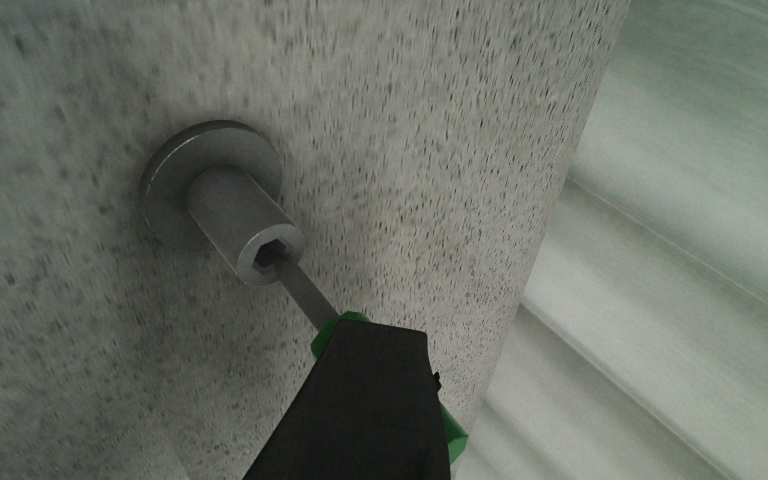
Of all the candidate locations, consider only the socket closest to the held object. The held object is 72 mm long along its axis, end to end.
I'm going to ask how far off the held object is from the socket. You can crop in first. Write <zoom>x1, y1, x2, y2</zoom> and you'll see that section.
<zoom>230, 220, 360, 350</zoom>
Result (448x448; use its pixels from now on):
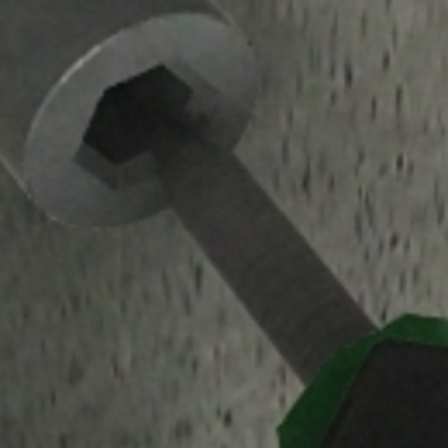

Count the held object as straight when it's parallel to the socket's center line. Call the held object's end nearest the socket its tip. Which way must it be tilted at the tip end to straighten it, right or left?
left

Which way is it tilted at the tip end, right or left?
right

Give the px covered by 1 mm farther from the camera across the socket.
7.9

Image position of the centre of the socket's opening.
[147, 125]

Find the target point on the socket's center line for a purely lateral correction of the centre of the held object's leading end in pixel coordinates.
[149, 128]

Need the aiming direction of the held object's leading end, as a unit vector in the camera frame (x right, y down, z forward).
[-0.59, -0.59, 0.55]

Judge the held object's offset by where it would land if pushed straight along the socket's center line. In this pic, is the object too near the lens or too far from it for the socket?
Too far

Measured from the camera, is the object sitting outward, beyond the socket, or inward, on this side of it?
Outward

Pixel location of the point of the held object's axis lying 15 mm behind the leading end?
[255, 248]

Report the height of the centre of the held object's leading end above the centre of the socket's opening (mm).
0.4

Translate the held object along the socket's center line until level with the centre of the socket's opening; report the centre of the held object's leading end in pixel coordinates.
[162, 130]

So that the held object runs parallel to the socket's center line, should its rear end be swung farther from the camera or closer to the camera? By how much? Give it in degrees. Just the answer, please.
0 degrees

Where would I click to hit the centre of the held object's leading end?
[164, 133]

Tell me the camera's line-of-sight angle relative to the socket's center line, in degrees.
50

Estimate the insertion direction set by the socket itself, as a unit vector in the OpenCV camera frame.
[-0.61, -0.57, 0.55]

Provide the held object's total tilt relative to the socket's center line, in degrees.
2
